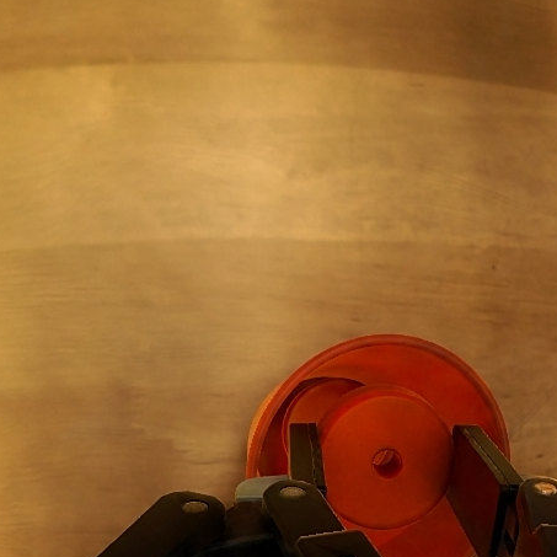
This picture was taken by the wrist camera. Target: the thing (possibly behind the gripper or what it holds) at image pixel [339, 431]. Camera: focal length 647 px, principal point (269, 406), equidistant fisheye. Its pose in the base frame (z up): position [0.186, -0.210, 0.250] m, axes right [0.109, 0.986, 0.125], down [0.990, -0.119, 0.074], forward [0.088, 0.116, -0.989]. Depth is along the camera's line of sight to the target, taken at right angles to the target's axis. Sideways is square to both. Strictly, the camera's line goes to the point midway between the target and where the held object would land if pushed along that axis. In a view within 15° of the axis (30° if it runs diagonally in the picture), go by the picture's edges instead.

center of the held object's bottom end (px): (379, 452)
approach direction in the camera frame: [-0.13, -0.07, 0.99]
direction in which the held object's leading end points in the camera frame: [-0.01, -0.18, 0.98]

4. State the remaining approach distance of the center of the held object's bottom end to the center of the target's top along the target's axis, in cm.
Hard to tell when looking along the axis: about 2.50 to 4.70 cm. A side view would help.
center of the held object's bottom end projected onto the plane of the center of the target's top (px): (341, 433)
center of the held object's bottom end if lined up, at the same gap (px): (377, 450)

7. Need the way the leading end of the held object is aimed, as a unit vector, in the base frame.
[-0.09, 0.12, -0.99]

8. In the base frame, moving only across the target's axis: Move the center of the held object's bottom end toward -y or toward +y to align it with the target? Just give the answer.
-y

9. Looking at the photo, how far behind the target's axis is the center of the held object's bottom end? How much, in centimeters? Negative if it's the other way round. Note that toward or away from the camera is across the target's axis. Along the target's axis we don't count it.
+0.09

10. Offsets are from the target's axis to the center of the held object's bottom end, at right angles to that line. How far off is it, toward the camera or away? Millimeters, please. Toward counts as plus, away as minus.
-0.9 mm

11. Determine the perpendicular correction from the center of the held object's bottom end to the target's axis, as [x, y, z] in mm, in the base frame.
[-0.6, -0.6, 0.0]

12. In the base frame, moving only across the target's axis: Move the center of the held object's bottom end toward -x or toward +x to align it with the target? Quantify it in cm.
-x, 0.06 cm

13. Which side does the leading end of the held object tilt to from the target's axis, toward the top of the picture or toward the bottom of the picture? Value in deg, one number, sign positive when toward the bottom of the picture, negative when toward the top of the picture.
-8
